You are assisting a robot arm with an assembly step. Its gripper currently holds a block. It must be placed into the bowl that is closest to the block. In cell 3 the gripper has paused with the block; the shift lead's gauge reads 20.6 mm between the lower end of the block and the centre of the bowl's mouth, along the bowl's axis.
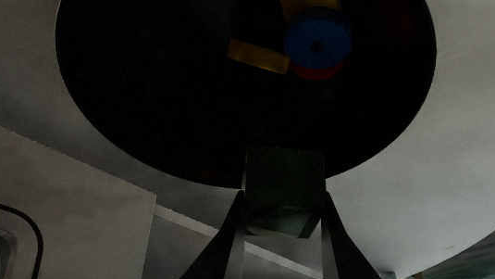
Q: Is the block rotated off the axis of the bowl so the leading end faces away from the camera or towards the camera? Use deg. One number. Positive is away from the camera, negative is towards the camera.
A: -1.0

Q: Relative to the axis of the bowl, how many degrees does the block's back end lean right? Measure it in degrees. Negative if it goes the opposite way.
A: -0.4

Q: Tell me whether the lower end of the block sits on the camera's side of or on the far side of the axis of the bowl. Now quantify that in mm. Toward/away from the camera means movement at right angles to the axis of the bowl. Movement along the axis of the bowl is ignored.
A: far side, 28.6 mm

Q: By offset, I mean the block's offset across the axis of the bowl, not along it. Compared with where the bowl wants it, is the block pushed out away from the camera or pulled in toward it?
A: Pushed out

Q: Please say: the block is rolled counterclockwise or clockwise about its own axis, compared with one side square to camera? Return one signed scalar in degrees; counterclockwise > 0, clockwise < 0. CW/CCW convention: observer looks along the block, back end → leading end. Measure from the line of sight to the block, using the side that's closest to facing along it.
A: -9.4

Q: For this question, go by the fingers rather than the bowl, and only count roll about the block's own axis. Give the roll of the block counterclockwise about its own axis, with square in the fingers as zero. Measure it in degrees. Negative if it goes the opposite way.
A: -9.8

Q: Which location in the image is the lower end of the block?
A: [279, 168]

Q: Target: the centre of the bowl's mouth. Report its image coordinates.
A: [249, 100]

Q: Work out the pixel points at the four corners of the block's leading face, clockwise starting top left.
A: [247, 144], [323, 150], [306, 189], [241, 184]

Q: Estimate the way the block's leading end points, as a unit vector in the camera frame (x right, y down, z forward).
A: [0.01, -0.84, 0.54]

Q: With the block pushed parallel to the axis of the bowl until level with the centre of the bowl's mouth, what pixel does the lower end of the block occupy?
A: [279, 137]

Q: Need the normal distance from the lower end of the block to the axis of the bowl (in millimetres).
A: 32.6 mm
